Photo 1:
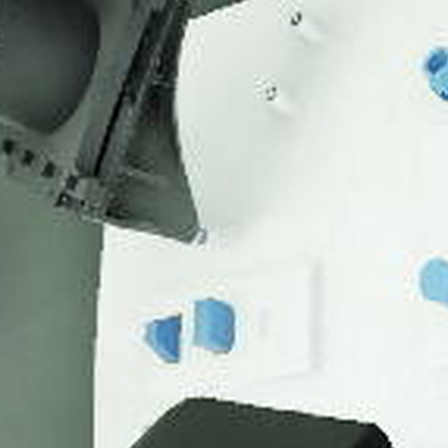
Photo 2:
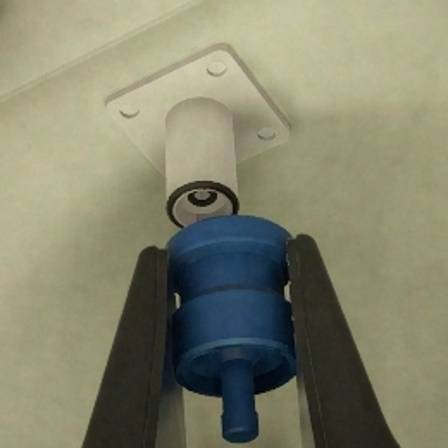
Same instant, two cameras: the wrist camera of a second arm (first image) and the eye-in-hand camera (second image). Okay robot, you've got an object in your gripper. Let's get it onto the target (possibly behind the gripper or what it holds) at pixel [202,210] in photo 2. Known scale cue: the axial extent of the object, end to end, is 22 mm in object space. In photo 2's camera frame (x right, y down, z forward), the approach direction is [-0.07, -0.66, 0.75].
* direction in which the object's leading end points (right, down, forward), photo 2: [-0.08, -0.79, 0.61]
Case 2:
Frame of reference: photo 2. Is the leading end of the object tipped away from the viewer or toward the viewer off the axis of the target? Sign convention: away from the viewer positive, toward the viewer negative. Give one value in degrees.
-11
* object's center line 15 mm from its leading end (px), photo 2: (236, 370)
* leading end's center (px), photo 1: (189, 231)
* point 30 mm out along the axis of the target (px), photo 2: (211, 431)
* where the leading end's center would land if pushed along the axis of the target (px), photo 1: (198, 235)
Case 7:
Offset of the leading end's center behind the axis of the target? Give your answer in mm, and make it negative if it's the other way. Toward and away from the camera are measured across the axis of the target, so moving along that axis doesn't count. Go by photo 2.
-0.4
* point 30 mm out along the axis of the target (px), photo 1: (159, 217)
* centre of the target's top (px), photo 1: (201, 236)
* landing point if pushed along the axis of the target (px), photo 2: (226, 206)
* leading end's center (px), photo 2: (229, 247)
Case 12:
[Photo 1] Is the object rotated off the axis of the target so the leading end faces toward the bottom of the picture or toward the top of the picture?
down
